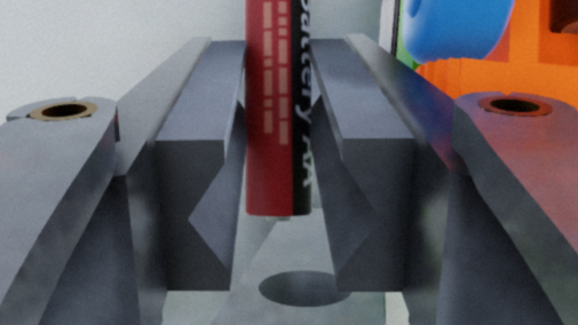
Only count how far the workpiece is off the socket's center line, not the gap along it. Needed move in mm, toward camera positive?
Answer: 3 mm
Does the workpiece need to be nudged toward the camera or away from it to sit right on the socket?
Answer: Toward it
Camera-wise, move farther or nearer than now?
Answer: Nearer
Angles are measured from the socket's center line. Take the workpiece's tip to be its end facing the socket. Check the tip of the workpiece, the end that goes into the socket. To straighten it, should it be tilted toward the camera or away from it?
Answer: Away from it
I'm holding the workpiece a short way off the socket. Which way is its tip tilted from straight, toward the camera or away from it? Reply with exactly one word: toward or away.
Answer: toward
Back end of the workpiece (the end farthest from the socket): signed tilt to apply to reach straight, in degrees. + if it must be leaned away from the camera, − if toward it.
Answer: -11.5°
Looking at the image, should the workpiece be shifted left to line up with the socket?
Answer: No
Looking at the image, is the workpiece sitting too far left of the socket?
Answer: Yes
